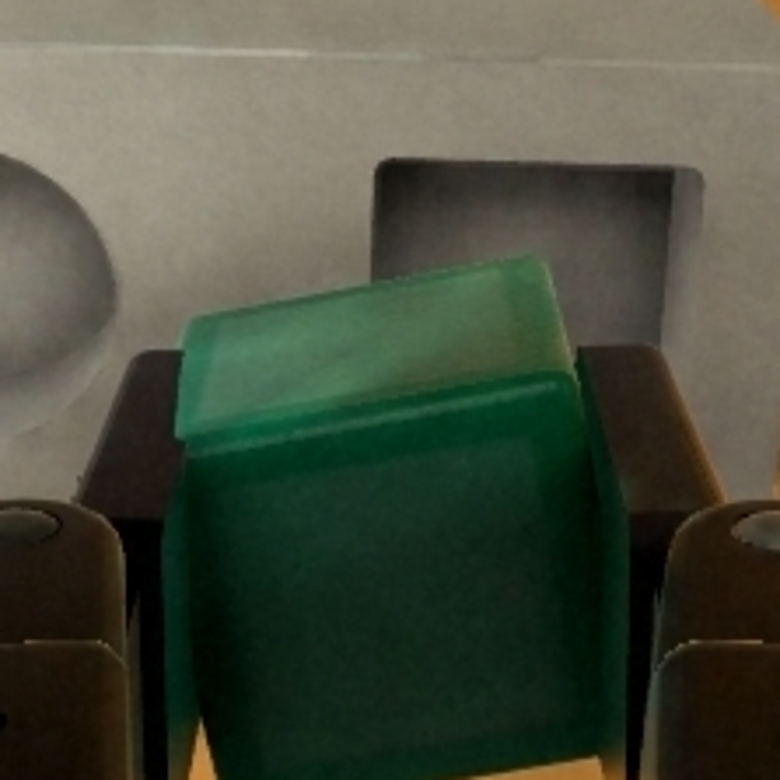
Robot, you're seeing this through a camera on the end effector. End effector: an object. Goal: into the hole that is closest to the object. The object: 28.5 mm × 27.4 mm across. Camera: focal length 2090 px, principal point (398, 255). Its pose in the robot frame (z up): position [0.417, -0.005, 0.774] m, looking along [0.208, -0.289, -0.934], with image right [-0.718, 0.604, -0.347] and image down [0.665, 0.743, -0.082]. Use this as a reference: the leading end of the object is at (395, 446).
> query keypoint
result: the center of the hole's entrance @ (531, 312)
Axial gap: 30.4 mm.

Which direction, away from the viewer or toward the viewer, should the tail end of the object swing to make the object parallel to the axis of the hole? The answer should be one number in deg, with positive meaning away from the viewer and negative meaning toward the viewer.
3
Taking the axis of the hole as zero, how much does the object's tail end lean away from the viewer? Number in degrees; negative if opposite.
-3
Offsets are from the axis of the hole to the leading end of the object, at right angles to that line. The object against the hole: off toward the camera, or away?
toward the camera
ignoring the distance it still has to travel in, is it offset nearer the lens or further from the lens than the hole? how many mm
nearer the lens, 2.0 mm
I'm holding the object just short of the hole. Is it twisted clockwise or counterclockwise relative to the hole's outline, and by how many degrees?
Counterclockwise, 13 degrees.
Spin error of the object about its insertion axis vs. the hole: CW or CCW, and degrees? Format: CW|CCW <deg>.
CCW 13
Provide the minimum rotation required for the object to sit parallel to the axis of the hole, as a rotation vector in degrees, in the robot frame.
[-3, 1, -1]
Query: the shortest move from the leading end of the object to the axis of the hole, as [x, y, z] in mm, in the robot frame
[-9.4, 7.9, -4.8]
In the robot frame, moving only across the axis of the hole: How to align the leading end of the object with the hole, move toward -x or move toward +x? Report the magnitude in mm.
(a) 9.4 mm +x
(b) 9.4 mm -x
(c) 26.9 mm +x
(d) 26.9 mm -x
b
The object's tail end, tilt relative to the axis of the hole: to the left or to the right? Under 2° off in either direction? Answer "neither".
neither
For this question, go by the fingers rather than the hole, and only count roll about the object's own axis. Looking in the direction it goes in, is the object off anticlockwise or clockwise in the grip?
anticlockwise
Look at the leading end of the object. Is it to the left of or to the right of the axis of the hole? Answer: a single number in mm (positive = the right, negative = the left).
-13.0
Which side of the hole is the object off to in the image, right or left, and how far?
Left, 13.0 mm
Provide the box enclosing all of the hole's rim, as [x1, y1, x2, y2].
[364, 157, 706, 459]
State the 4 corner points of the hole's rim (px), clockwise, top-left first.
(374, 157), (706, 166), (681, 459), (364, 451)
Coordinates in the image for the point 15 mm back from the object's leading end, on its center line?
(394, 521)
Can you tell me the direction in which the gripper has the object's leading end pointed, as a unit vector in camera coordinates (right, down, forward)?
[0.00, -0.27, 0.96]
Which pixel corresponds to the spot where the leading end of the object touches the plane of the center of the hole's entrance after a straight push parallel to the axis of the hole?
(388, 312)
